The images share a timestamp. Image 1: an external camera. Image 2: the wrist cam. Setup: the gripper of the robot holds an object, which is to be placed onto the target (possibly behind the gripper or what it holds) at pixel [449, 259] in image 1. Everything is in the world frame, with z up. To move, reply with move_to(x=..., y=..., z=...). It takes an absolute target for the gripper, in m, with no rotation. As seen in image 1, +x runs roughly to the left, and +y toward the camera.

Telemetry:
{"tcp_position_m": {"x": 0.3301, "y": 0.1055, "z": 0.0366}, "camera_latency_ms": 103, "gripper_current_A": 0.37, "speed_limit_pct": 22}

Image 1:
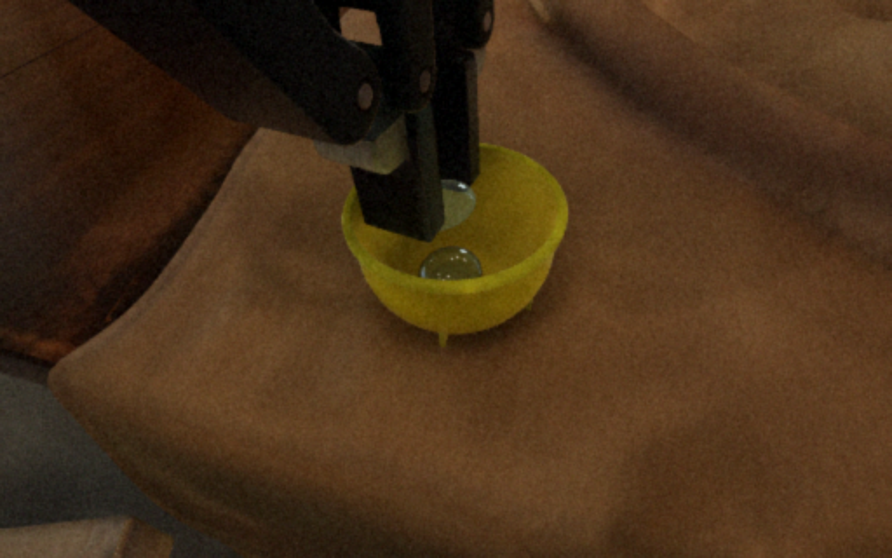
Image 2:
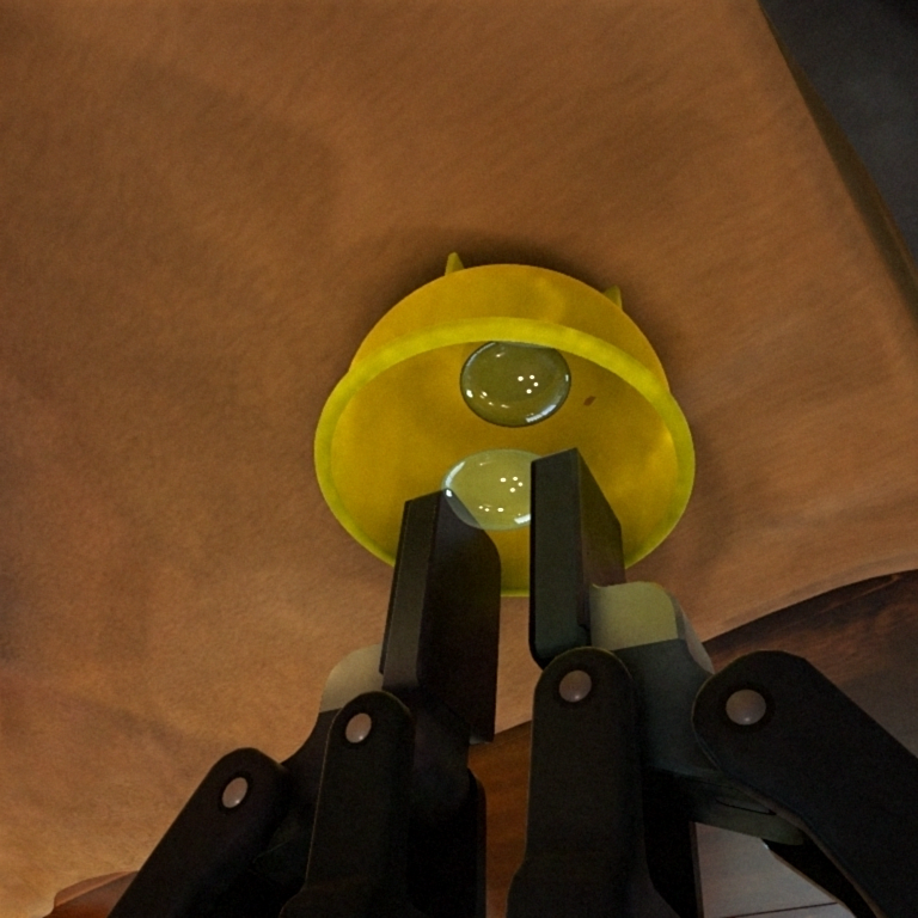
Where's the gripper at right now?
{"x": 0.3301, "y": 0.1055, "z": 0.0366}

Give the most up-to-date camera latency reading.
103 ms

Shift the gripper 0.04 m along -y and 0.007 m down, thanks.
move_to(x=0.3301, y=0.0655, z=0.0296)

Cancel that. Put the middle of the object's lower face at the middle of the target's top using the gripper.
move_to(x=0.3284, y=0.1096, z=0.0221)
